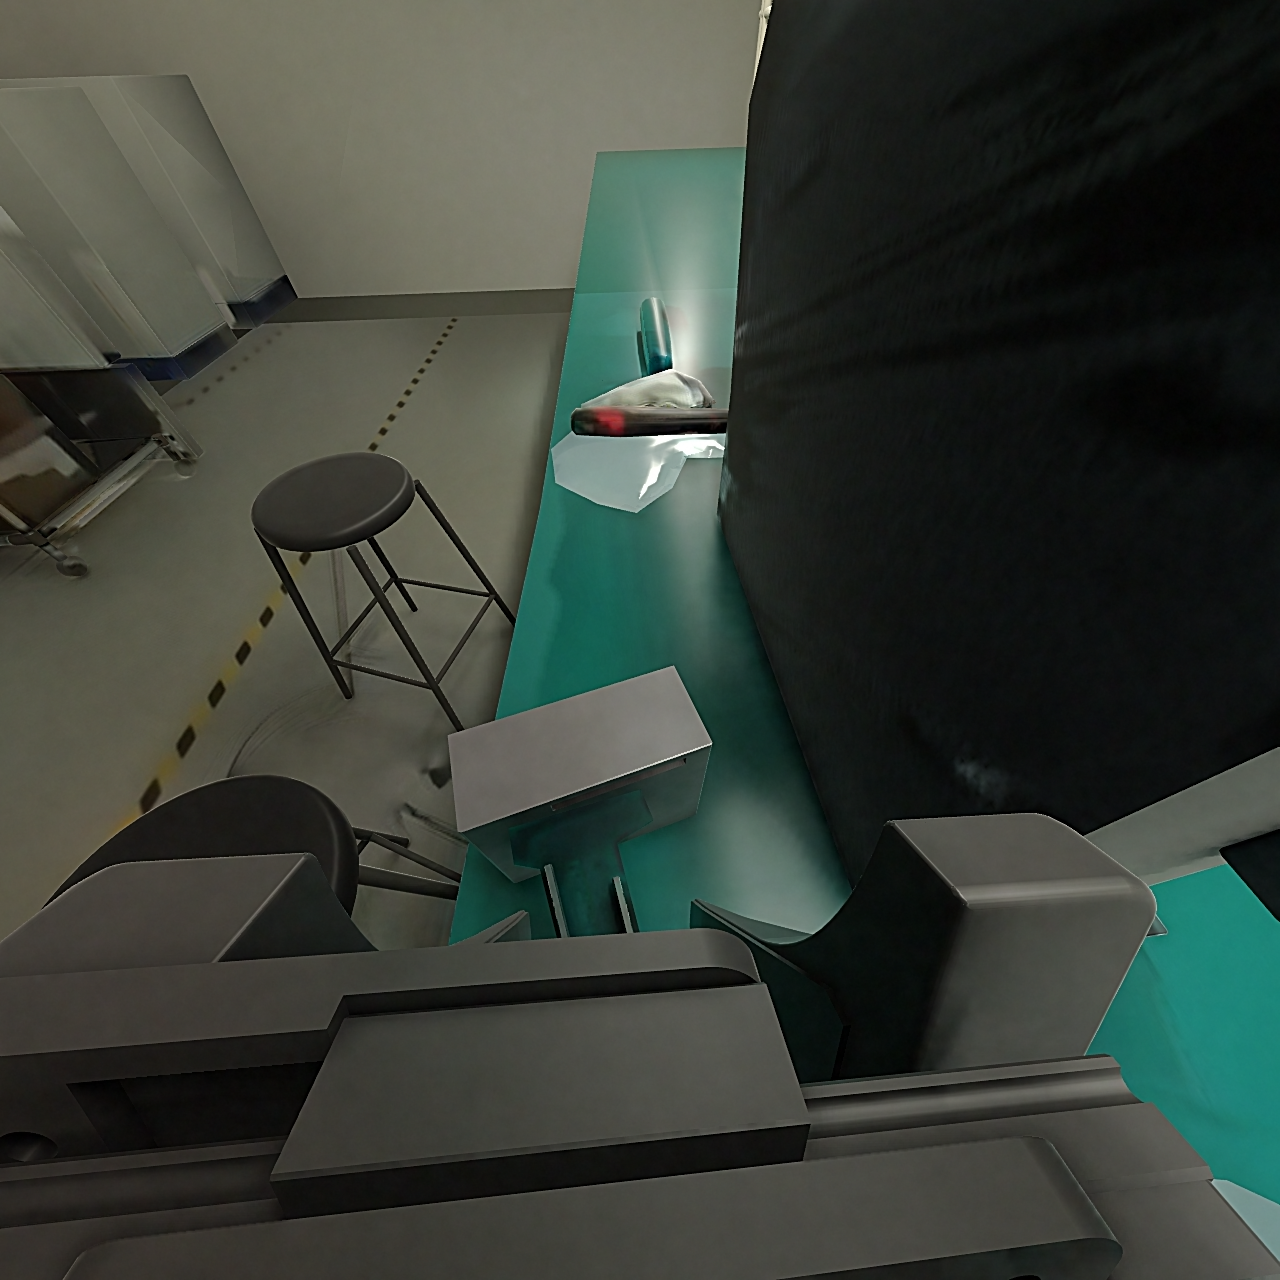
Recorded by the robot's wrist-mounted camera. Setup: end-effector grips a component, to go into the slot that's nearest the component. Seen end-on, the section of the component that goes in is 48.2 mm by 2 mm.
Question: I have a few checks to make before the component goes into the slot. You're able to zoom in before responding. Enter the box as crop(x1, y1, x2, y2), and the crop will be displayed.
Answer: crop(310, 630, 730, 1050)
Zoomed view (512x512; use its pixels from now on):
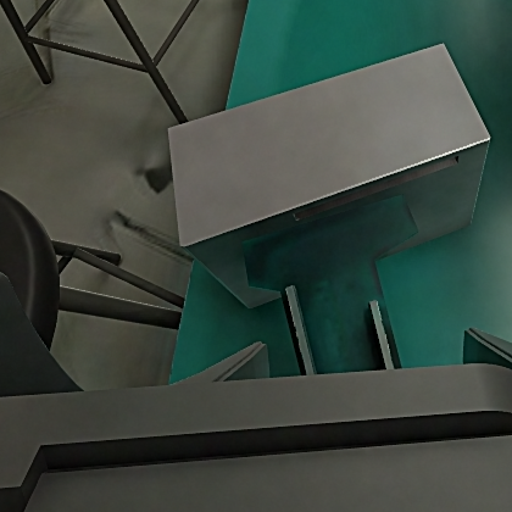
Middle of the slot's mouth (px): (378, 187)
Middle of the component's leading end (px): (324, 216)
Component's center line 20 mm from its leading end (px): (343, 288)
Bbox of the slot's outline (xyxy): [292, 155, 458, 221]
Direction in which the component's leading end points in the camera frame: [-0.32, -0.79, 0.52]
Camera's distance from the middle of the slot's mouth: 17.8 cm
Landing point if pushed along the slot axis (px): (321, 205)
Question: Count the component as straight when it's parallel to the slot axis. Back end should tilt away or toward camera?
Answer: toward
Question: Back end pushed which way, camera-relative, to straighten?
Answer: Toward the camera.
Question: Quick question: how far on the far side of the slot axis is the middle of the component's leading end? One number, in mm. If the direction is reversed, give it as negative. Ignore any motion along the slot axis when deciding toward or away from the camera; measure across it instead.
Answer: -2.6
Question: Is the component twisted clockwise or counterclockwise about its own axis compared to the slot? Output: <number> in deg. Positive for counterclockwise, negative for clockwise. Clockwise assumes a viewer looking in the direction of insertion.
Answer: -3
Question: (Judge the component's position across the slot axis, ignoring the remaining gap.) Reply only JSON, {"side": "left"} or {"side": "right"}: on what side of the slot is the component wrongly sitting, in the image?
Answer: {"side": "left"}
